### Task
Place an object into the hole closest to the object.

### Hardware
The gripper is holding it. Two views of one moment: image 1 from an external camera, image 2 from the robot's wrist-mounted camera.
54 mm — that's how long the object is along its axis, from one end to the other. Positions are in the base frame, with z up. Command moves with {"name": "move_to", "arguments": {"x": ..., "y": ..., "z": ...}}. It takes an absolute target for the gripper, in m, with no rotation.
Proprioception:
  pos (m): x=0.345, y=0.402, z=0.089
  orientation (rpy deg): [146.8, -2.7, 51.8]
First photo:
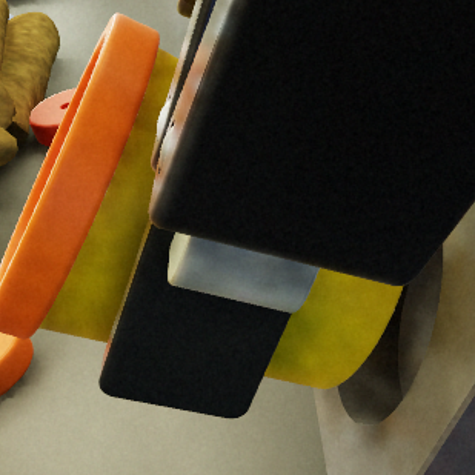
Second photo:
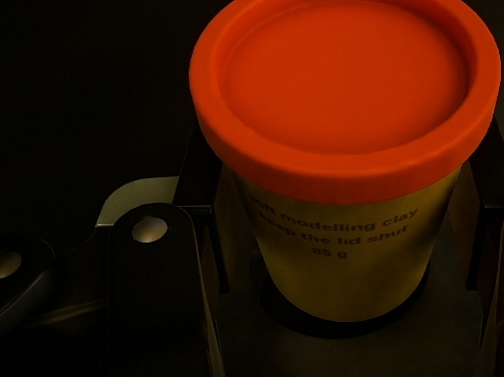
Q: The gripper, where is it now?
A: x=0.345, y=0.402, z=0.089

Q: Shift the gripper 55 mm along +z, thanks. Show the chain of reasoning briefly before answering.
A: Now at x=0.345, y=0.402, z=0.089
Move by x=0.000, y=0.000, z=0.055
x: 0.345 + 0.000 = 0.345
y: 0.402 + 0.000 = 0.402
z: 0.089 + 0.055 = 0.144
Answer: {"name": "move_to", "arguments": {"x": 0.345, "y": 0.402, "z": 0.144}}
